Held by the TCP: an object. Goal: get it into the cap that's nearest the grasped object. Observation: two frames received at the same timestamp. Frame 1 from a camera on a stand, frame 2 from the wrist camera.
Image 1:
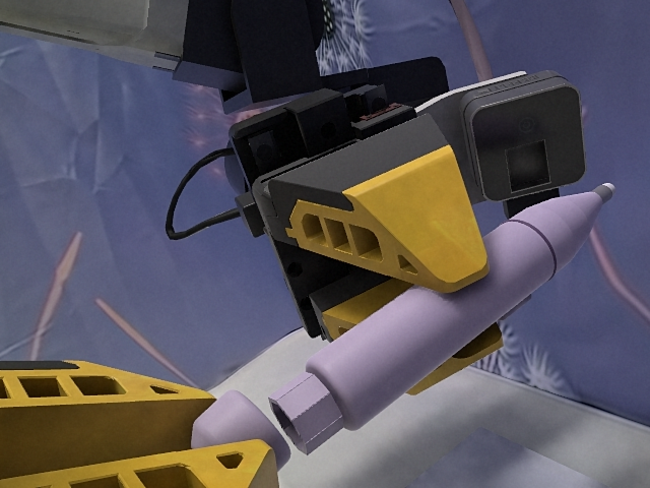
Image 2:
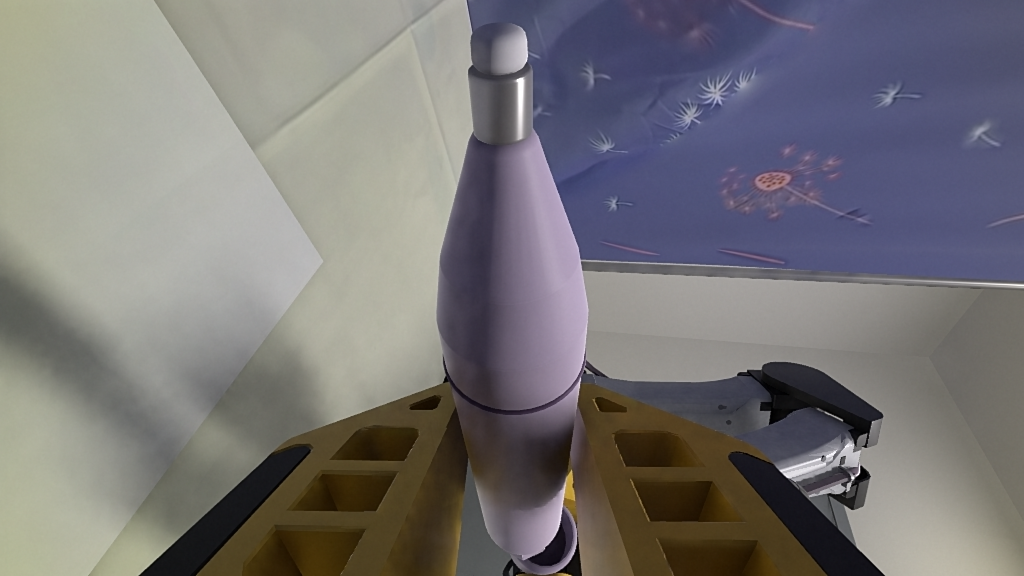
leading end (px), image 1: (287, 425)
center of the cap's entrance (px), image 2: (543, 531)
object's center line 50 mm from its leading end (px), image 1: (432, 318)
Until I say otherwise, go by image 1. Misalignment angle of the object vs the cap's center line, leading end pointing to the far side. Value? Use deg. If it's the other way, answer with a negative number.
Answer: -1
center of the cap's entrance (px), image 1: (262, 420)
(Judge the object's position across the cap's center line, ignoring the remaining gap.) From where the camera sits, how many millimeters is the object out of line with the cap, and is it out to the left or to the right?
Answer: 5.1 mm, to the right
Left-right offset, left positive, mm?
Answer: -5.1 mm
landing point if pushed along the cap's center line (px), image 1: (274, 438)
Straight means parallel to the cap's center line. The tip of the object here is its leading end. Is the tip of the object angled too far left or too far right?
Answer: Too far left
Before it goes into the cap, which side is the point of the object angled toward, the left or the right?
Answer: It's angled toward the left.
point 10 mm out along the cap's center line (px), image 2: (549, 525)
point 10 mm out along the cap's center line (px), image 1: (292, 391)
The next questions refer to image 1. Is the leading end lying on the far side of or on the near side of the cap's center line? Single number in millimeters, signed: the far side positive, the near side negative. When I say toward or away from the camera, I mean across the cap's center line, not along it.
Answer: 4.8
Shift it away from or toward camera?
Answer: Toward
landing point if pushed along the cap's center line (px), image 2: (521, 530)
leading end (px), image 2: (523, 528)
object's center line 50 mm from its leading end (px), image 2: (519, 458)
